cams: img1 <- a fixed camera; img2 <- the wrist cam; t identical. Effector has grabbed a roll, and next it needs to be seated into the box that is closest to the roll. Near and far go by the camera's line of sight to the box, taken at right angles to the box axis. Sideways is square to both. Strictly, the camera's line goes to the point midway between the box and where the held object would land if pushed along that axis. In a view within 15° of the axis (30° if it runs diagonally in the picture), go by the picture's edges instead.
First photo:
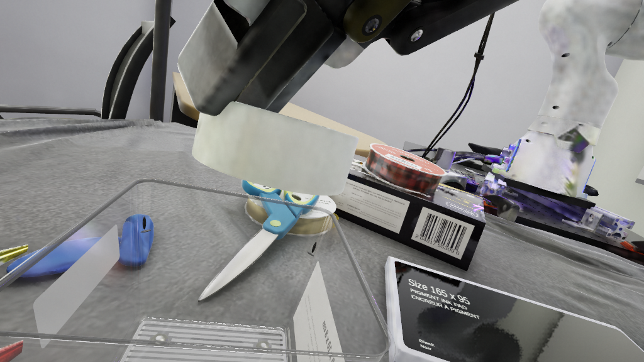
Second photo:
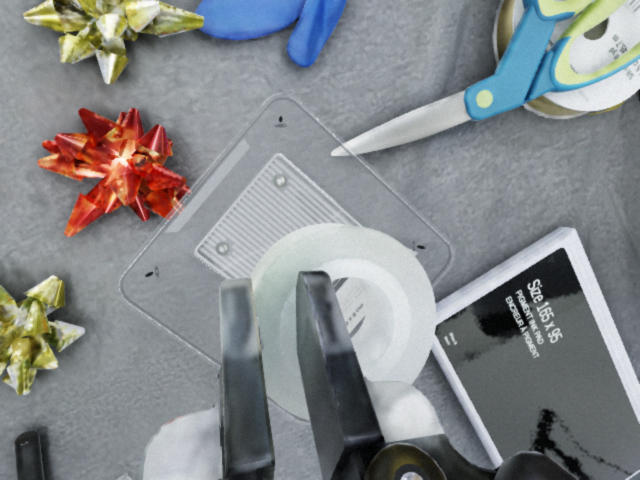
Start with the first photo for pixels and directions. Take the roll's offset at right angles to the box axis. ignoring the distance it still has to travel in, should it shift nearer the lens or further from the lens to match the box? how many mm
nearer the lens, 0.6 mm

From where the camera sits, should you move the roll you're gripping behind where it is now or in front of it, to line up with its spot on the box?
In front

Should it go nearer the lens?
Yes

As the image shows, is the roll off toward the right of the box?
Yes

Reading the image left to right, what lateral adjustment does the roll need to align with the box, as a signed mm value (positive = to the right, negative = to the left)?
-9.0 mm

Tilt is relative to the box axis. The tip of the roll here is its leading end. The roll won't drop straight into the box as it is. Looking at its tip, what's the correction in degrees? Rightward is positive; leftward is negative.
+3°

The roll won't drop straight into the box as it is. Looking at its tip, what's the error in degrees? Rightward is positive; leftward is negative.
-3°

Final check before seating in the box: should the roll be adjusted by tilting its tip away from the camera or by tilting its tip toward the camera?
It should be adjusted by tilting its tip 6° away from the camera.

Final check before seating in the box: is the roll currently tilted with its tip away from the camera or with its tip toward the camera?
It is tilted with its tip 6° toward the camera.
